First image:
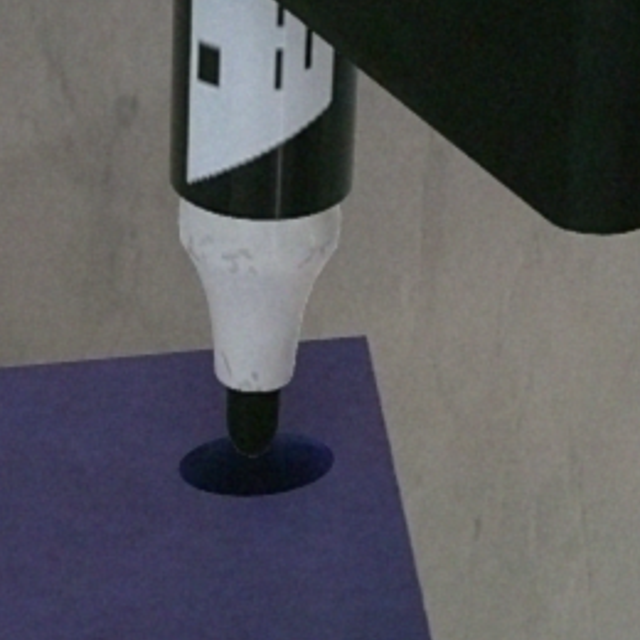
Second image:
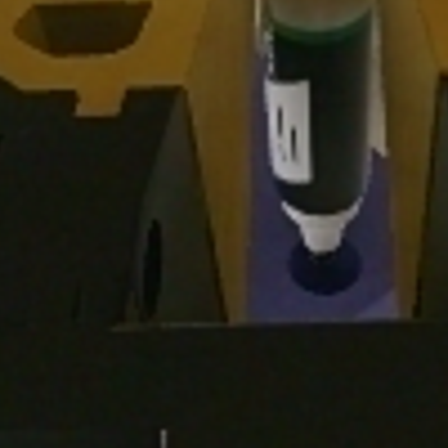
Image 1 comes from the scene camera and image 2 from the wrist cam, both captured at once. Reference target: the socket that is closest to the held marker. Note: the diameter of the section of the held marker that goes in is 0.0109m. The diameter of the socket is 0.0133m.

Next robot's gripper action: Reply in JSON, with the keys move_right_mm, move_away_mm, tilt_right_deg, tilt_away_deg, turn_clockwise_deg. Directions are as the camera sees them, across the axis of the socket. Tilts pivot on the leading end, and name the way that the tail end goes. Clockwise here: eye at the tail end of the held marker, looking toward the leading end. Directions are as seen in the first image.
{"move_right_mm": 0.4, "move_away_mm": 0.1, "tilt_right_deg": -6, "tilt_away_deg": 5, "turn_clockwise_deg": 0}

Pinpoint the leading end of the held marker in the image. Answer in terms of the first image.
x=251, y=454

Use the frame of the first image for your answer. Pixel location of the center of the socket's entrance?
x=256, y=463

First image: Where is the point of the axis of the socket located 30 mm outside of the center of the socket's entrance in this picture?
x=231, y=133

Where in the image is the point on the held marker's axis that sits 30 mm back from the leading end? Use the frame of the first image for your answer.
x=262, y=136

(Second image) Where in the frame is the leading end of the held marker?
x=323, y=259

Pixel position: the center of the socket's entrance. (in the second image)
x=325, y=263

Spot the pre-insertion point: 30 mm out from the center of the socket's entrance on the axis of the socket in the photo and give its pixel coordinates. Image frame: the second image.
x=325, y=146

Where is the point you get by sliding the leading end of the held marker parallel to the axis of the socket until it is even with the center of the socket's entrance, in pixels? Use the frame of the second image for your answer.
x=323, y=262

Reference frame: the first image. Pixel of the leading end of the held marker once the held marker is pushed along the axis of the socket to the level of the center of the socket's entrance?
x=251, y=464

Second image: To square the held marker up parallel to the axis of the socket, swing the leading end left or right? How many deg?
Left, 0.7°
